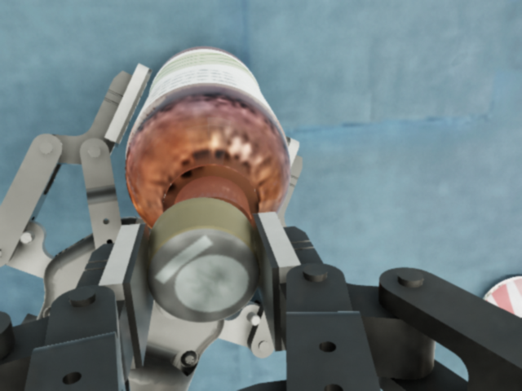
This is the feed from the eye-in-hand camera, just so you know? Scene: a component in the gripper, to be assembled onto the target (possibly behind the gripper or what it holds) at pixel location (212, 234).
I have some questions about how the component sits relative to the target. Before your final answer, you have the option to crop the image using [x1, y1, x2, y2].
[120, 120, 330, 330]
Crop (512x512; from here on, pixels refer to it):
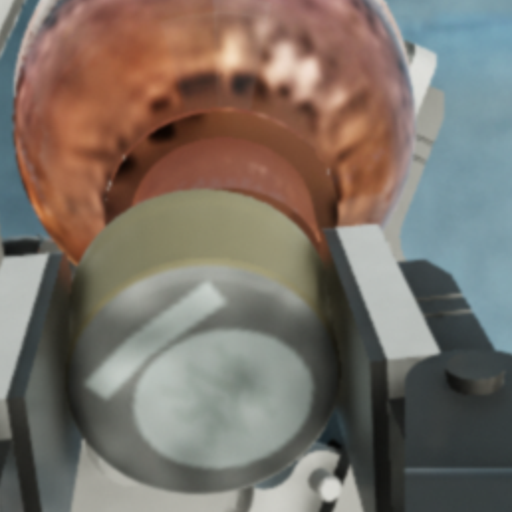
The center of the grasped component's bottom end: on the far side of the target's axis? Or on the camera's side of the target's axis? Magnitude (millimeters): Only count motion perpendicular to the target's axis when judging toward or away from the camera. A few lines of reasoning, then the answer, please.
Leading end at (201, 306), target at (226, 279)
Gap along the axis ≈ 5.9 mm
Pushed straight on, it lands at (201, 282)
Its miss has a component of 1.8 px away from the camera
Scale that way ≈ 7.09 px/mm
Offset = 1.8 / 7.09 = 0.3 mm
Answer: 0.3 mm to the far side
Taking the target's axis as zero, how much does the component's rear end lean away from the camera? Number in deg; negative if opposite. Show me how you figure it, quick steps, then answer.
If it were straight, the component would be seen about 30° from end-on
It's seen about 29° from end-on
Its rear end leans 30 - 29 = 1° towards the camera, so its leading end points away from the camera
Answer: -1
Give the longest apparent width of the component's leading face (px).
260
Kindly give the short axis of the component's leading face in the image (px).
225
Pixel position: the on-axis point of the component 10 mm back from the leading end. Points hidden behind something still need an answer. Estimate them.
(203, 349)
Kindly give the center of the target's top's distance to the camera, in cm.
14.8 cm
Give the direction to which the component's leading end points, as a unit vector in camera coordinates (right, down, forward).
[-0.13, -0.39, 0.91]
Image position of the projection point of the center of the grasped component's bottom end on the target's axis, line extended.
(227, 303)
